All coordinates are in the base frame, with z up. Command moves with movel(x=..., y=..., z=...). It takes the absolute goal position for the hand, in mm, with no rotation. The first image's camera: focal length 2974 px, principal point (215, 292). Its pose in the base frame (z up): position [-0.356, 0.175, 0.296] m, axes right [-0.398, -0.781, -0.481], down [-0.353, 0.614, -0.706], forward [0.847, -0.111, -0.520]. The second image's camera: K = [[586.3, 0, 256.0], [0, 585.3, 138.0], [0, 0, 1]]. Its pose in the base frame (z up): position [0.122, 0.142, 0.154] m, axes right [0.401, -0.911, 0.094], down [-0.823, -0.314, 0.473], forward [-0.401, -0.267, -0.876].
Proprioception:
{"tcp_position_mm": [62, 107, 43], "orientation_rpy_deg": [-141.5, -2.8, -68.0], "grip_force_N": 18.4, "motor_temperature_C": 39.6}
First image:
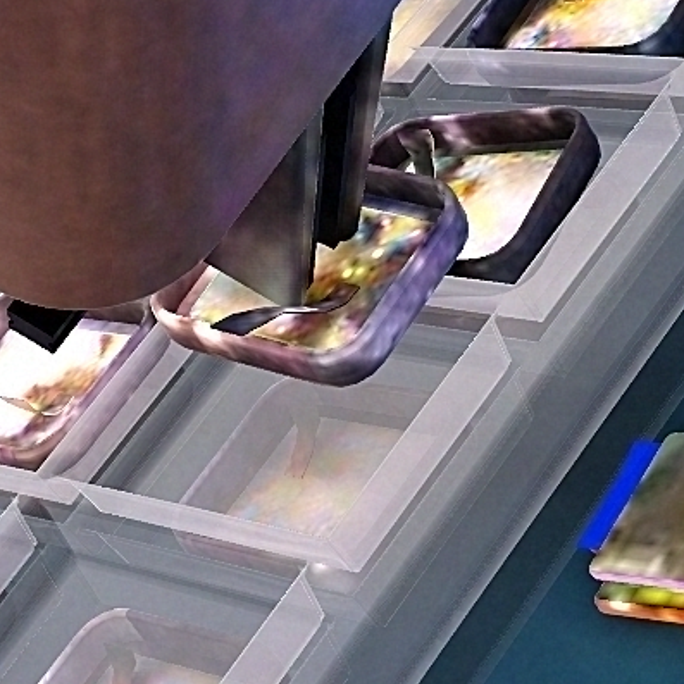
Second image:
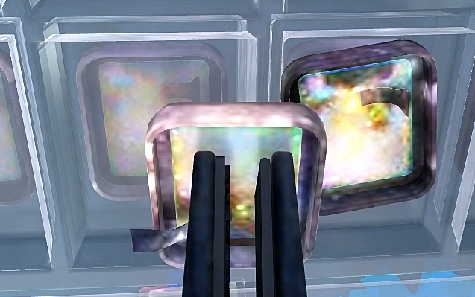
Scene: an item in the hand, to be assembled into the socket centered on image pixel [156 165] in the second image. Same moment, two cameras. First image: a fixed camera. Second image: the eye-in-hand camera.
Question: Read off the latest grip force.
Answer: 18.4 N
